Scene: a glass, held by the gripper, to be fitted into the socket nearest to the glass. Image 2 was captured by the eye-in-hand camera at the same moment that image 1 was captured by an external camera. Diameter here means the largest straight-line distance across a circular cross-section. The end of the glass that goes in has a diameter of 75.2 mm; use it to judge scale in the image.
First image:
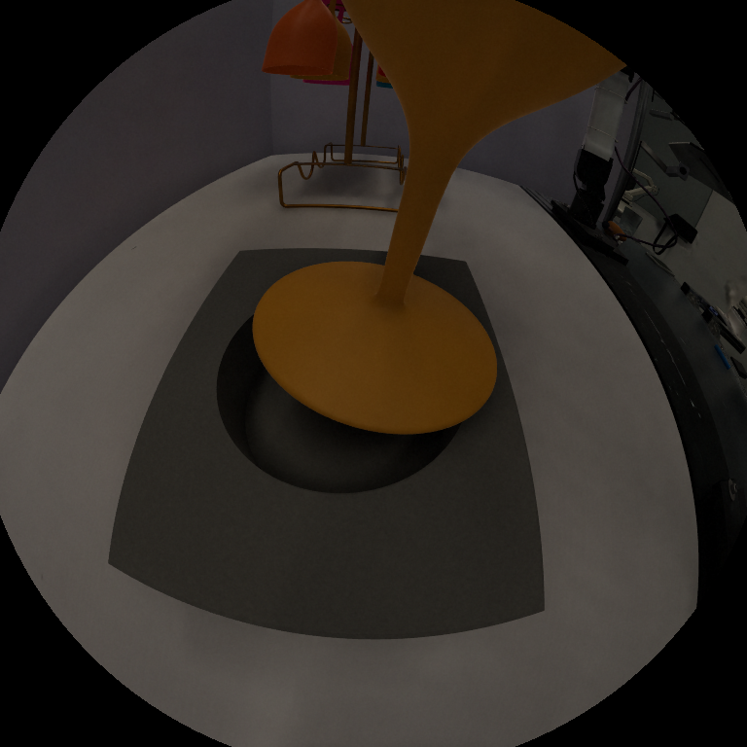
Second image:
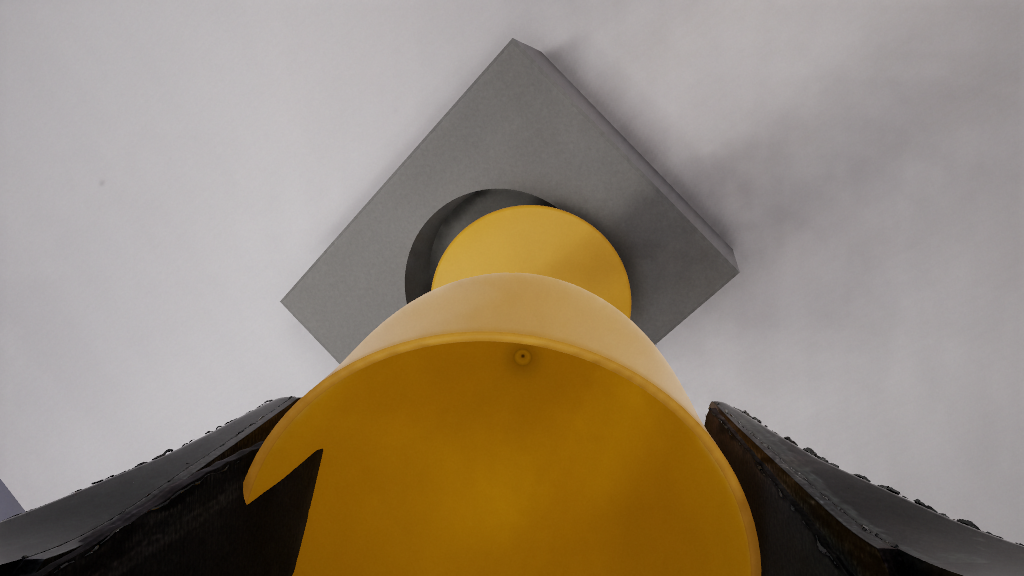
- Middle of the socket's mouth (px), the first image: [341, 359]
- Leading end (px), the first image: [382, 323]
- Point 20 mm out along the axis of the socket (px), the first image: [340, 309]
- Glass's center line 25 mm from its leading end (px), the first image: [405, 247]
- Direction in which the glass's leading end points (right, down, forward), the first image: [-0.21, 0.66, 0.72]
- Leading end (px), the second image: [530, 304]
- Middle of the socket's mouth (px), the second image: [500, 291]
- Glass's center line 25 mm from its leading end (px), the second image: [527, 323]
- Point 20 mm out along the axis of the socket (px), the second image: [486, 303]
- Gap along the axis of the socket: 9 mm
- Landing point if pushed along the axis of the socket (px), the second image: [535, 299]
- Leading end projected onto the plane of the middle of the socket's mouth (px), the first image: [380, 342]

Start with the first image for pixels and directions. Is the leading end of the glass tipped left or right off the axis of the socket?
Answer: Left

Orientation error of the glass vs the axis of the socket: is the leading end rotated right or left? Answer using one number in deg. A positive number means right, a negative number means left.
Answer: -8.5

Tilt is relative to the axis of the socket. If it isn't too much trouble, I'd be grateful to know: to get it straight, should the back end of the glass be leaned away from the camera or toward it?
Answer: Toward

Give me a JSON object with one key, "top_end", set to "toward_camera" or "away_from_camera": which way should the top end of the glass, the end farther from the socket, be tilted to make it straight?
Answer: {"top_end": "toward_camera"}

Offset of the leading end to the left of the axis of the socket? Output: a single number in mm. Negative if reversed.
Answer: -12

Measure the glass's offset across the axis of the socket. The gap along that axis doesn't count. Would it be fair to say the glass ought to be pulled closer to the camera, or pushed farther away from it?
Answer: pulled

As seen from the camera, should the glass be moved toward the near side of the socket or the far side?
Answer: near

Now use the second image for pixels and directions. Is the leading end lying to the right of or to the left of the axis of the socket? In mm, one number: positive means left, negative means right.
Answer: -14

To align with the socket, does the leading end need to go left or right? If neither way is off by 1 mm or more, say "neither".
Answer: Left
